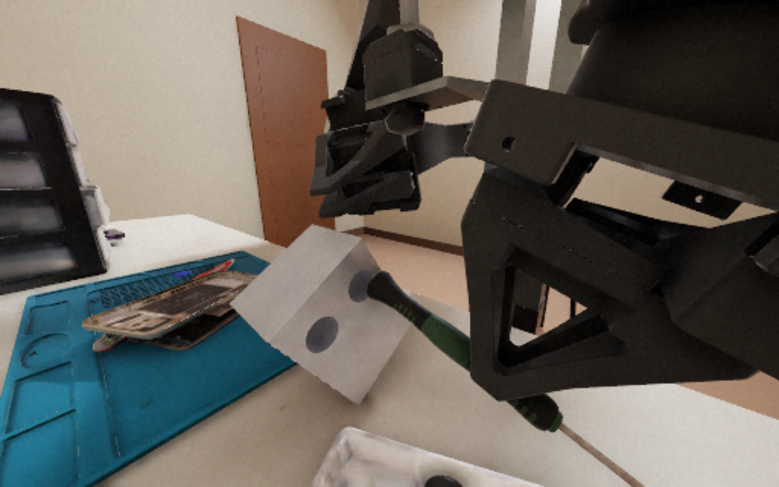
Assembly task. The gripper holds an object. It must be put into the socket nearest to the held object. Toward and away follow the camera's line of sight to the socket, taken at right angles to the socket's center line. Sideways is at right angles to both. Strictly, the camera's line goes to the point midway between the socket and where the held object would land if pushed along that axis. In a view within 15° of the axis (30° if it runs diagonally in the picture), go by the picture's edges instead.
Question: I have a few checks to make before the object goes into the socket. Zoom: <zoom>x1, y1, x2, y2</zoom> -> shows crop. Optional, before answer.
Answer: <zoom>310, 250, 470, 410</zoom>
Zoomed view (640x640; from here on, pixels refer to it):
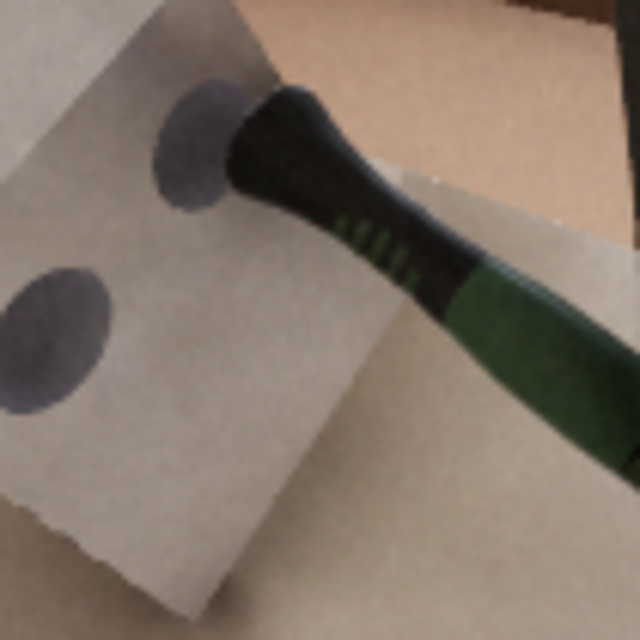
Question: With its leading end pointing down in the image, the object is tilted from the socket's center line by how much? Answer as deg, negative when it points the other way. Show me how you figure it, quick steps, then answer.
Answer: Leading end at (260, 131)
50 mm back along its center line: (554, 359)
If it were straight, that would be at (569, 259)
The difference has a component of 99.4 px down in the image
At about 8.77 px/mm, that's 99.4 / 8.77 = 11.3 mm
Its tail end leans asin(11.3 / 50) = 13° that way, so its leading end points up in the image
So: -13
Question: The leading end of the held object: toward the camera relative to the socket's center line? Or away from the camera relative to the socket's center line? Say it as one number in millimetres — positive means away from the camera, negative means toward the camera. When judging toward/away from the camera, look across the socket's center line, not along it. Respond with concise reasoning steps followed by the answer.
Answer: Leading end at (260, 131), socket at (207, 145)
Gap along the axis ≈ 3.5 mm
Pushed straight in, it lands at (244, 124)
Its miss has a component of 25.4 px away from the camera
Scale that way ≈ 4.77 px/mm
Offset = 25.4 / 4.77 = 5.3 mm
So: 5.3
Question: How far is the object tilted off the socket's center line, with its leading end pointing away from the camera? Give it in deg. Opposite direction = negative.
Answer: -14
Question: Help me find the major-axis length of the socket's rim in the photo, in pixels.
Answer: 139 px
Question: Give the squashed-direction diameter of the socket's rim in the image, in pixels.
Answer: 95 px
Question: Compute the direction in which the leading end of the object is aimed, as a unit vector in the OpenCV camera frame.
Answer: [-0.73, -0.48, 0.48]
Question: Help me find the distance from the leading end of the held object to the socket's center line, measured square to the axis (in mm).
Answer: 7.2 mm
